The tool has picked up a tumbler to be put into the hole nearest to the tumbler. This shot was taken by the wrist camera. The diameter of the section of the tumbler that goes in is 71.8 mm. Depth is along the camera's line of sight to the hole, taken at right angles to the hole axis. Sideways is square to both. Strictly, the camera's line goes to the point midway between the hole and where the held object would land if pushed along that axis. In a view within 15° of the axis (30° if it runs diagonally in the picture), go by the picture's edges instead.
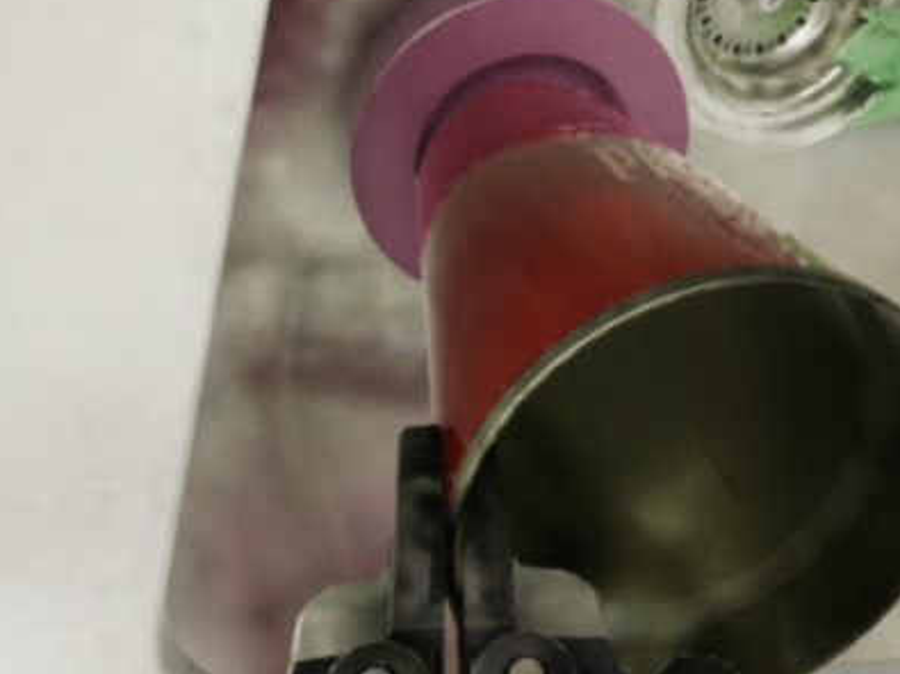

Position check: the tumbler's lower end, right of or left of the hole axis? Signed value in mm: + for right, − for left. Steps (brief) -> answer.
Leading end at [528, 186], hole at [527, 159]
Gap along the axis ≈ 17.0 mm
Pushed straight in, it lands at [515, 161]
Its miss has a component of 12.0 px left
Scale that way ≈ 3.06 px/mm
Offset = 12.0 / 3.06 = 3.9 mm
Final answer: -3.9
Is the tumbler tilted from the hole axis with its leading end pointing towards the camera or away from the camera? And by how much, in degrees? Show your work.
Leading end at [528, 186]
50 mm back along its center line: [570, 259]
If it were straight, that would be at [575, 278]
The difference has a component of 18.3 px towards the camera
At about 3.06 px/mm, that's 18.3 / 3.06 = 6.0 mm
Its tail end leans asin(6.0 / 50) = 7° that way, so its leading end points away from the camera
Final answer: 7° away
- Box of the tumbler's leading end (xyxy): [416, 78, 632, 284]
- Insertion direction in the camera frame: [-0.26, -0.44, 0.86]
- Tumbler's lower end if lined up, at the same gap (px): [541, 184]
